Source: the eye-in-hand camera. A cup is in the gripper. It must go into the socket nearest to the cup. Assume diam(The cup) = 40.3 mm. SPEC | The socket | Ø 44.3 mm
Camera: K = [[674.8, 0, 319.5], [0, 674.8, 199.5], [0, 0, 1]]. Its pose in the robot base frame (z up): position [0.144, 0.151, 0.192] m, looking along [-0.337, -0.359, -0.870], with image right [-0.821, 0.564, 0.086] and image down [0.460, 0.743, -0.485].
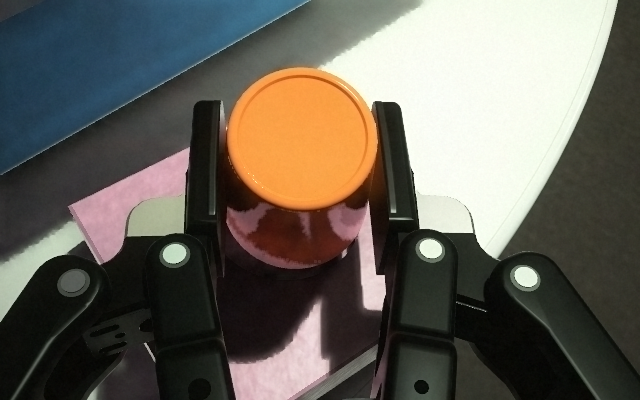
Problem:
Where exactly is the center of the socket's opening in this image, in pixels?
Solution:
[285, 208]

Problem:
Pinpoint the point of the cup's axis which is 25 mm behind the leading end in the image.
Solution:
[298, 173]

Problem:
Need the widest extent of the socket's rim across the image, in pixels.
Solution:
154

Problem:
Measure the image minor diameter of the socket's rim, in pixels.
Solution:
135

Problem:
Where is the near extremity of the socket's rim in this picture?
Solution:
[278, 279]

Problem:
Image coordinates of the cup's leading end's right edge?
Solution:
[367, 203]

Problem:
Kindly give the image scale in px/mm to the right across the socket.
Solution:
3.5

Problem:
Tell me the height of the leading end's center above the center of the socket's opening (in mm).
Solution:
7.5

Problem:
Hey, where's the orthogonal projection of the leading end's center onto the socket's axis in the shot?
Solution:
[286, 195]

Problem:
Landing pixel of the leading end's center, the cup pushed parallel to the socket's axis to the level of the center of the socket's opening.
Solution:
[293, 209]

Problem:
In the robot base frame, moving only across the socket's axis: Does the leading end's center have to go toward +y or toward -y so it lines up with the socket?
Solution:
-y

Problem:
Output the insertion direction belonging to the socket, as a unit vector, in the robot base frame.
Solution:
[0.00, 0.00, -1.00]

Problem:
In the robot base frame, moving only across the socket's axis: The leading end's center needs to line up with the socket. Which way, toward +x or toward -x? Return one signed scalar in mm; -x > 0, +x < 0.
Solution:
-1.8

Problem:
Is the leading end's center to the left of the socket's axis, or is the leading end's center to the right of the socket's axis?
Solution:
Right

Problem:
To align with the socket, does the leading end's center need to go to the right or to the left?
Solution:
Left

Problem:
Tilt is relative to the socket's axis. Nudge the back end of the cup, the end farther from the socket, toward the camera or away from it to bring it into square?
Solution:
Away from it

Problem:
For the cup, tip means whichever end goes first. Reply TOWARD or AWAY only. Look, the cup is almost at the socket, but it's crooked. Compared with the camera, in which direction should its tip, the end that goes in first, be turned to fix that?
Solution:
TOWARD

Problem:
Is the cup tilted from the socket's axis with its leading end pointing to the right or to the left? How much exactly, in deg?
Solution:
0°

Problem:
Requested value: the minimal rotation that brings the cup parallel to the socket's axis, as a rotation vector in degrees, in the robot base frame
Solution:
[13, -10, 0]
